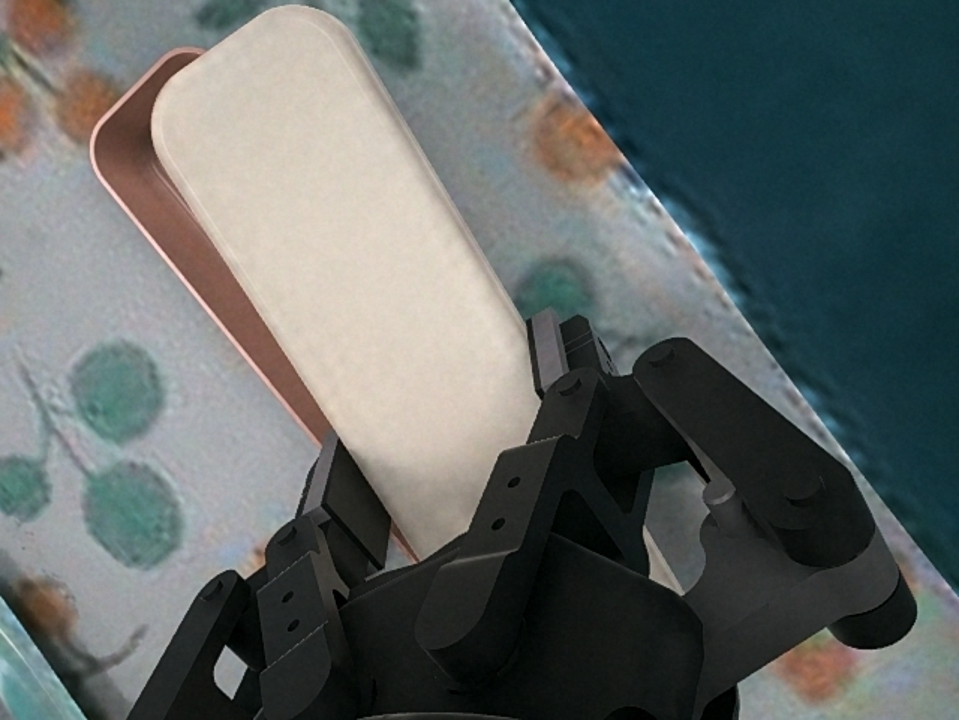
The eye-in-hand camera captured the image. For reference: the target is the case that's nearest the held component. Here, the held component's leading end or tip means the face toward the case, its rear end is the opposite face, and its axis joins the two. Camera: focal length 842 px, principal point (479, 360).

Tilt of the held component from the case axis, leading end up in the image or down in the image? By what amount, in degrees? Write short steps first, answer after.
Leading end at (457, 420)
10 mm back along its center line: (453, 433)
If it were straight, that would be at (450, 433)
The difference has a component of 0.8 px down in the image
At about 4.16 px/mm, that's 0.8 / 4.16 = 0.2 mm
Its rear end leans asin(0.2 / 10) = 1° that way, so its leading end points up in the image
So: up, 1°
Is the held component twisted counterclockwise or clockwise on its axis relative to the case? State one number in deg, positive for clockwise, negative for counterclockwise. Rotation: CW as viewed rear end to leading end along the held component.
8
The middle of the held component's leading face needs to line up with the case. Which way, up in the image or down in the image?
up
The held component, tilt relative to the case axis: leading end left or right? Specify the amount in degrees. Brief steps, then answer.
Leading end at (457, 420)
10 mm back along its center line: (453, 433)
If it were straight, that would be at (450, 433)
The difference has a component of 3.0 px right
At about 4.28 px/mm, that's 3.0 / 4.28 = 0.7 mm
Its rear end leans asin(0.7 / 10) = 4° that way, so its leading end points left
So: left, 4°
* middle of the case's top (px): (376, 393)
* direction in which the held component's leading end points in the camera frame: [0.09, -0.24, 0.97]
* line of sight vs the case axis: 22°
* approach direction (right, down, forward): [0.16, -0.22, 0.96]
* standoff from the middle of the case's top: 8.9 mm
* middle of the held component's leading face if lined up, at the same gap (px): (366, 403)
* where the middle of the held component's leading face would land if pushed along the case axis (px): (464, 410)
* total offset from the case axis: 23.1 mm
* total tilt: 4°
